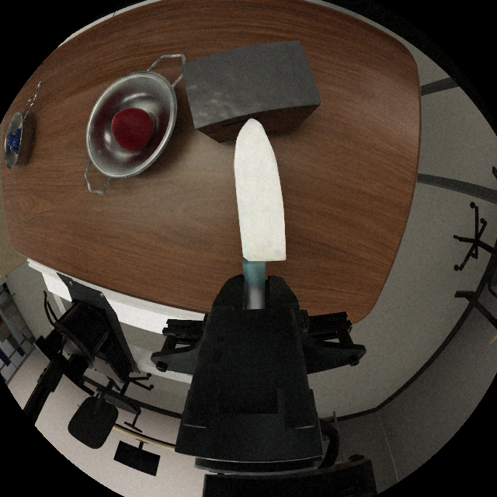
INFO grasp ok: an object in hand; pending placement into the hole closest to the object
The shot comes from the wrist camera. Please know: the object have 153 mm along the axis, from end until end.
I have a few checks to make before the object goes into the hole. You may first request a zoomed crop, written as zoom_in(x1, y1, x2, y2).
zoom_in(160, 90, 360, 290)
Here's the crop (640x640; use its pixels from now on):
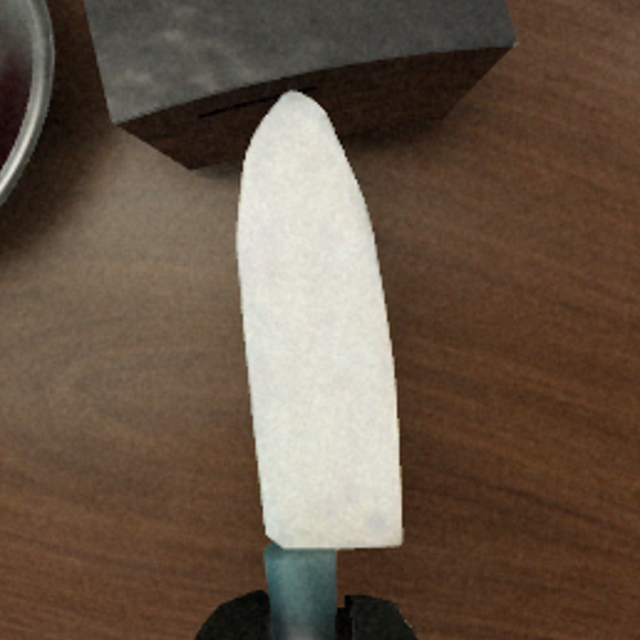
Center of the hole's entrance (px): (256, 101)
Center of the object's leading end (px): (293, 91)
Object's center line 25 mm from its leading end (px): (303, 230)
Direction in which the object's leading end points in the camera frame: [-0.07, -0.92, -0.38]
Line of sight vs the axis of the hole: 75 degrees
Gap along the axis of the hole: 0.22 cm
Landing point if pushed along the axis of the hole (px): (290, 79)
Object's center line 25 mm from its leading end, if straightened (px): (326, 227)

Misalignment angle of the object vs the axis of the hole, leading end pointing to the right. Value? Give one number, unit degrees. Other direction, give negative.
+9

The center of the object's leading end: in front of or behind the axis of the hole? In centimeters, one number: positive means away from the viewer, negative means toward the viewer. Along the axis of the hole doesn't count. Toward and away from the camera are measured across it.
-0.93
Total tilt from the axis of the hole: 9 degrees
